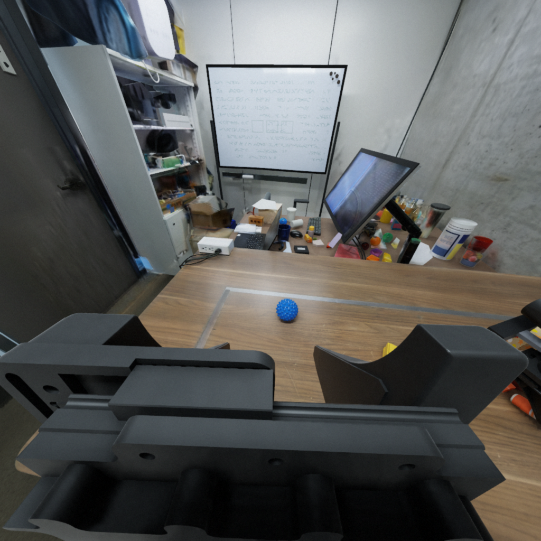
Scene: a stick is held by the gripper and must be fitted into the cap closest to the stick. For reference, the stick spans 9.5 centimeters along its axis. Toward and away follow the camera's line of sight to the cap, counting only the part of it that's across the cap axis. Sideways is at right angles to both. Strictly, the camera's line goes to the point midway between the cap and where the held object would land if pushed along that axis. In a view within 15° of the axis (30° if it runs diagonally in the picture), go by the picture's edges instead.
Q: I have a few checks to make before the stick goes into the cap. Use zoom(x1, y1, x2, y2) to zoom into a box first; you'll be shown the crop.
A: zoom(441, 340, 541, 440)
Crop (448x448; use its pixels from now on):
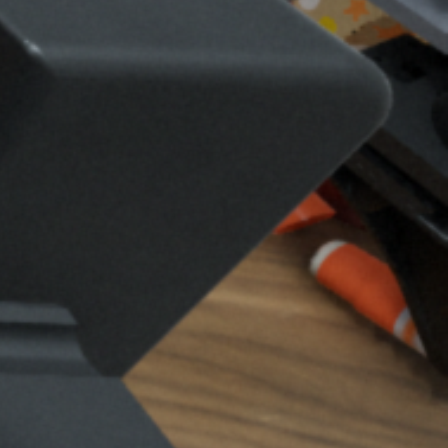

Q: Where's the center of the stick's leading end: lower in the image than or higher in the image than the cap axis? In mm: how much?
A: lower, 4 mm

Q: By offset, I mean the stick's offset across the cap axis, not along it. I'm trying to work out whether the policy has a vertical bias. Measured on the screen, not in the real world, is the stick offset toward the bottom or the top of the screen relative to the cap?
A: Bottom

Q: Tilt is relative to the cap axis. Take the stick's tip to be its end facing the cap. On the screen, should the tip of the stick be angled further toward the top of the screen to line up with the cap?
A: Yes

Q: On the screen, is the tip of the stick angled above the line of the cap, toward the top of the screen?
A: No

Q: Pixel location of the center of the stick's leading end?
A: (325, 256)

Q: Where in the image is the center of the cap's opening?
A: (303, 223)

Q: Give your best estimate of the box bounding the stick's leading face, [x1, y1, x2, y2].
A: [307, 239, 343, 274]

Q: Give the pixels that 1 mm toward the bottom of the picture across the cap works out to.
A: 2.6

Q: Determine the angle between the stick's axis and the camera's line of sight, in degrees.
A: 74 degrees

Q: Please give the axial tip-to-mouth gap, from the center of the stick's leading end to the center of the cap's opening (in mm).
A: 12 mm

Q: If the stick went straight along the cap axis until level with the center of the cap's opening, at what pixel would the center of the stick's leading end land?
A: (295, 227)

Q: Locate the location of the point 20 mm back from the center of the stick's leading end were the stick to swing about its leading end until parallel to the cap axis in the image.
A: (377, 307)

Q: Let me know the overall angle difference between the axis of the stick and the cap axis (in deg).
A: 23 degrees
